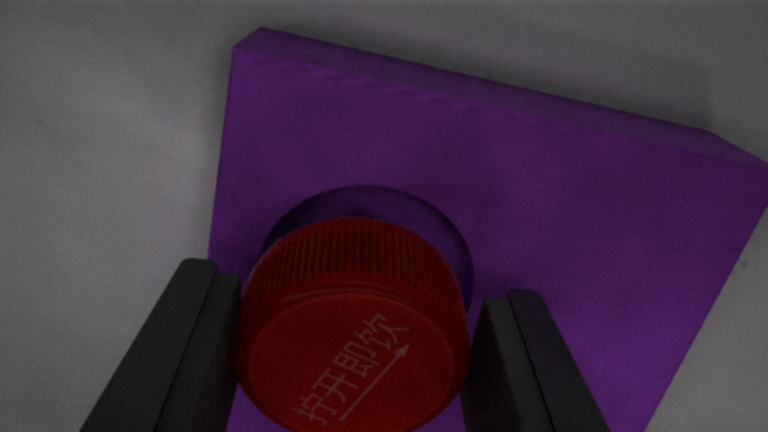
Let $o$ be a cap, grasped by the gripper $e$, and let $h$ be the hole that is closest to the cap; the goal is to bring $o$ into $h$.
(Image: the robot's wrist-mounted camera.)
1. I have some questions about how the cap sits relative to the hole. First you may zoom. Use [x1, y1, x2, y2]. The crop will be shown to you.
[190, 2, 620, 432]
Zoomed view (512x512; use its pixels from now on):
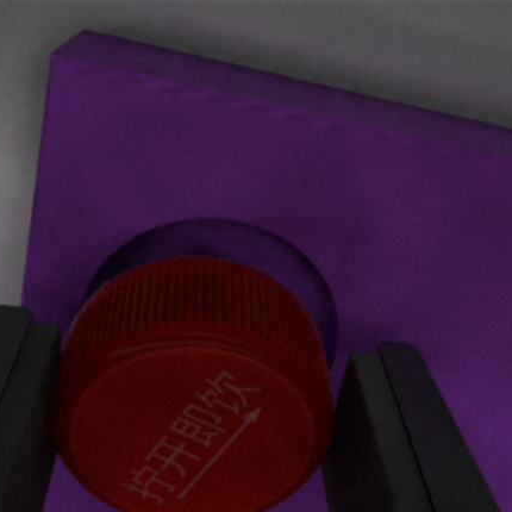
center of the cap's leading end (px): (194, 361)
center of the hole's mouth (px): (208, 338)
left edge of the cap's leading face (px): (66, 359)
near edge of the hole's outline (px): (213, 217)
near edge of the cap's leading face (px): (198, 253)
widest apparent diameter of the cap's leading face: 255 px
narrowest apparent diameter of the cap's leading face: 196 px
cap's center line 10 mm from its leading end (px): (193, 424)
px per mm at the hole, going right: 7.4
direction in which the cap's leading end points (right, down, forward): [-0.02, -0.52, 0.85]
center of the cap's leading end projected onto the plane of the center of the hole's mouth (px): (197, 310)
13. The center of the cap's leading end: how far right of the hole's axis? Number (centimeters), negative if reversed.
-0.16
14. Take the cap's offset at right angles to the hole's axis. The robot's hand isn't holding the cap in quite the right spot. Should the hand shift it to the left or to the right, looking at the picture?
It should shift it to the right.
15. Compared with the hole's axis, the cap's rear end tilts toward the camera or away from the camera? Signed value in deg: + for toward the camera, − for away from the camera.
-6.9
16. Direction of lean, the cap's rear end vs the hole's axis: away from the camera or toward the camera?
away
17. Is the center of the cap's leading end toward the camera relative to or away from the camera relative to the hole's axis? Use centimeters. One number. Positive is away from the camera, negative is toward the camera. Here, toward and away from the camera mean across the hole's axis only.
-0.44
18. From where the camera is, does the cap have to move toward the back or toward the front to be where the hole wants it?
back
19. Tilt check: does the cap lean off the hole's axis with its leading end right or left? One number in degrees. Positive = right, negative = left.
-0.7
